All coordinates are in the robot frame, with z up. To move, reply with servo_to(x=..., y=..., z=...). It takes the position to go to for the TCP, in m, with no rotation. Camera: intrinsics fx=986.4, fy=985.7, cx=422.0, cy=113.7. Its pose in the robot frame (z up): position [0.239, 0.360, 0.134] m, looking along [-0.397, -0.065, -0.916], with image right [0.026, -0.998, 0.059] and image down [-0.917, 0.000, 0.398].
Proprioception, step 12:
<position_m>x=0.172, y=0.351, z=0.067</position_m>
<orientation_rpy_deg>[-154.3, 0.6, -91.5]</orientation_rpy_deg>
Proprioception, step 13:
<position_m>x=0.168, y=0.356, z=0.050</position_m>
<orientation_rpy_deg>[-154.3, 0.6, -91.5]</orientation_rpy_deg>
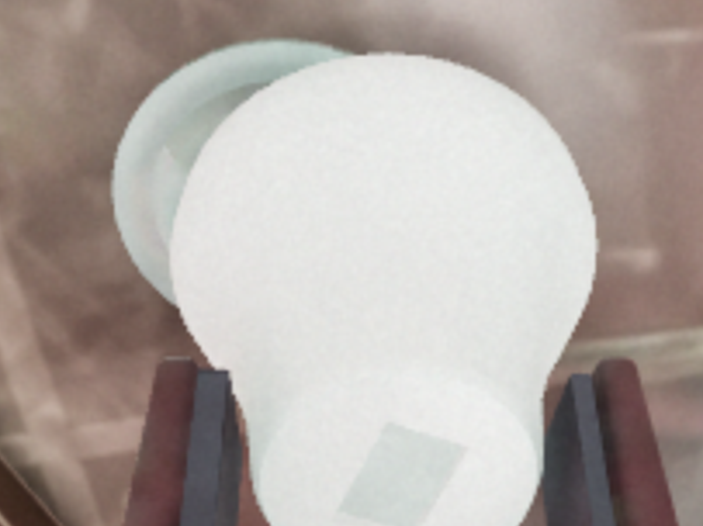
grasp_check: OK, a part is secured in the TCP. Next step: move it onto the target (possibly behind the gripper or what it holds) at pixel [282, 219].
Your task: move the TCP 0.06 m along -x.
servo_to(x=0.108, y=0.356, z=0.050)
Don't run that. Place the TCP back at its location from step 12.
servo_to(x=0.172, y=0.351, z=0.067)
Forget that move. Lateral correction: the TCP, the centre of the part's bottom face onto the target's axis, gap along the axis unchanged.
servo_to(x=0.169, y=0.371, z=0.050)
